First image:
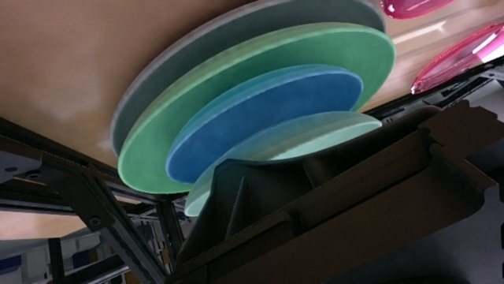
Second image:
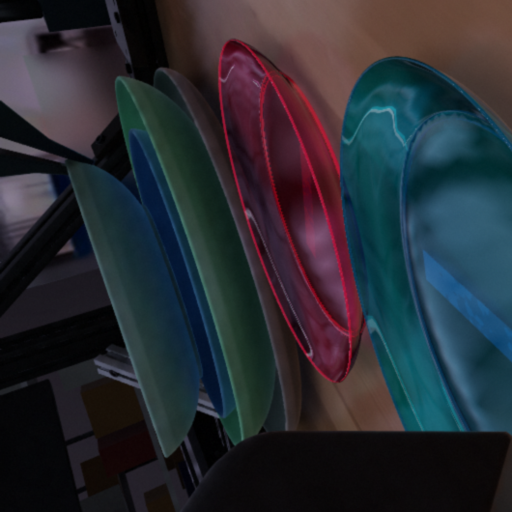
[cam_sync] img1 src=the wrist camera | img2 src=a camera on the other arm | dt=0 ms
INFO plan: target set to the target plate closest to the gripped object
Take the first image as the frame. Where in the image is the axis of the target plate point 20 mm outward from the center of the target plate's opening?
(275, 158)
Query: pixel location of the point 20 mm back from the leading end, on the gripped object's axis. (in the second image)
(140, 301)
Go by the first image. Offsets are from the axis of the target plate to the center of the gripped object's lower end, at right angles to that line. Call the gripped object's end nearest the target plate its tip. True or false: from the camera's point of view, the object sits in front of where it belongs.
False
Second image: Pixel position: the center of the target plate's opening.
(175, 274)
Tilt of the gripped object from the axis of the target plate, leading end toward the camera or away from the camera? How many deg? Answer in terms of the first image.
0.3 degrees toward
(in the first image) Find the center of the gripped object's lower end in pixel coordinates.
(269, 146)
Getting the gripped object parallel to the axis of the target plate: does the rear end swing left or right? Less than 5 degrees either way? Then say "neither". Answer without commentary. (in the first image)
neither
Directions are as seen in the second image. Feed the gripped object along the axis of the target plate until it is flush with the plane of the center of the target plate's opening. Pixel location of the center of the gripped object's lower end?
(179, 289)
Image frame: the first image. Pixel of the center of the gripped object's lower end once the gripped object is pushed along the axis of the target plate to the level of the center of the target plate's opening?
(268, 144)
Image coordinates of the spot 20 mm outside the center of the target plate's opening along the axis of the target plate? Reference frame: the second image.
(140, 285)
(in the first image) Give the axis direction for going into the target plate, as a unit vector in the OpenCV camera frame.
[-0.39, -0.86, 0.32]
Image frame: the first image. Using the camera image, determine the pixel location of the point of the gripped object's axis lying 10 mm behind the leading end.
(273, 155)
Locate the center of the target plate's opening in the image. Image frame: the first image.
(267, 141)
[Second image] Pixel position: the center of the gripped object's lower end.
(175, 290)
